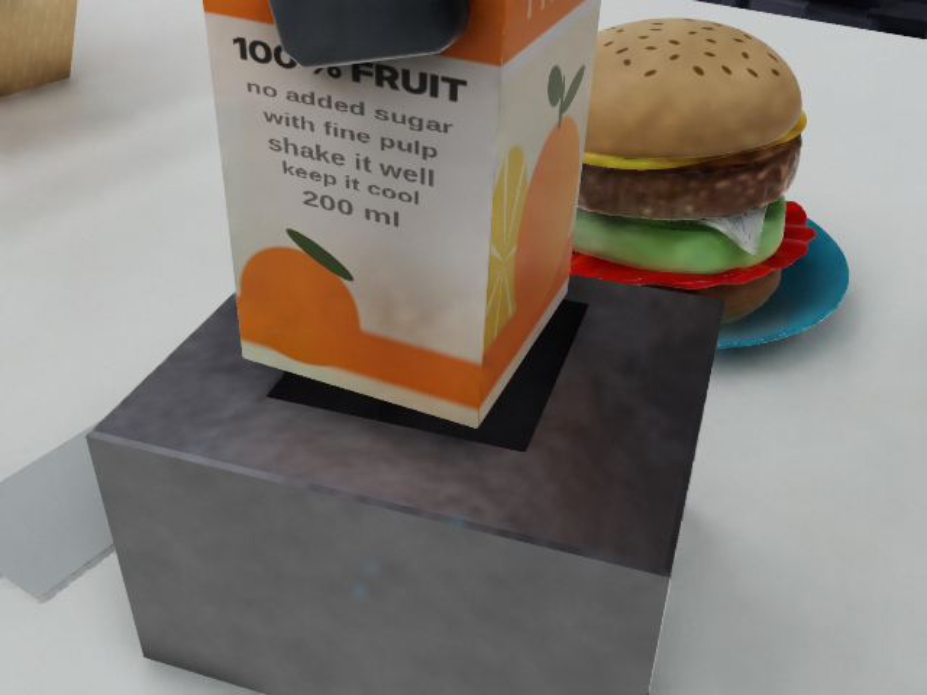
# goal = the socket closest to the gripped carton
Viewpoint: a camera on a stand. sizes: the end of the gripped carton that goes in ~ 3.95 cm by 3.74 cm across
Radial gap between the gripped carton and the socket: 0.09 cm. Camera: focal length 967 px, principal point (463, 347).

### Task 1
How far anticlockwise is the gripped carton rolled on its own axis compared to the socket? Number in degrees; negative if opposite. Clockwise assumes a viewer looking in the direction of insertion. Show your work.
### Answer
Across its lower end, its midline runs from (310, 294) to (527, 354)
Matched to the socket, that would run from (306, 298) to (530, 349)
So it's rolled about 5° clockwise
Final answer: -5
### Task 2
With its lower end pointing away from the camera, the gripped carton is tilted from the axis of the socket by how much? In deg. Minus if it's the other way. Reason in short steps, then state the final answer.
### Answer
Lower end at (415, 323)
30 mm back along its center line: (420, 140)
If it were straight, that would be at (412, 139)
The difference has a component of 1.1 px nearer to the camera
At about 2.77 px/mm, that's 1.1 / 2.77 = 0.4 mm
Its top leans asin(0.4 / 30) = 1° that way, so its lower end points further from the camera
Final answer: +1
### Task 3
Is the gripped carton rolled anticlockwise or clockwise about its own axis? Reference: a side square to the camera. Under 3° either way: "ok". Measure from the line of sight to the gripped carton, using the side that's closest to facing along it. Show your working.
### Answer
Across its lower end, its midline runs from (310, 294) to (527, 354)
Square to the camera, that would run from (294, 319) to (534, 326)
So it's rolled about 24° clockwise
Final answer: clockwise
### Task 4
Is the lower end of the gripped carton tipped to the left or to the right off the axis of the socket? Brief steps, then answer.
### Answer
Lower end at (415, 323)
30 mm back along its center line: (420, 140)
If it were straight, that would be at (412, 139)
The difference has a component of 8.2 px to the right
At about 7.3 px/mm, that's 8.2 / 7.3 = 1.1 mm
Its top leans asin(1.1 / 30) = 2° that way, so its lower end points to the left
Final answer: left
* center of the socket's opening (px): (439, 346)
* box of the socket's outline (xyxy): [265, 266, 589, 453]
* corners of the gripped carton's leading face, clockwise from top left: (241, 357), (367, 242), (567, 293), (478, 429)
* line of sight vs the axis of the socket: 56°
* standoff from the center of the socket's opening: 4.5 mm
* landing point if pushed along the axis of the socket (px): (415, 347)
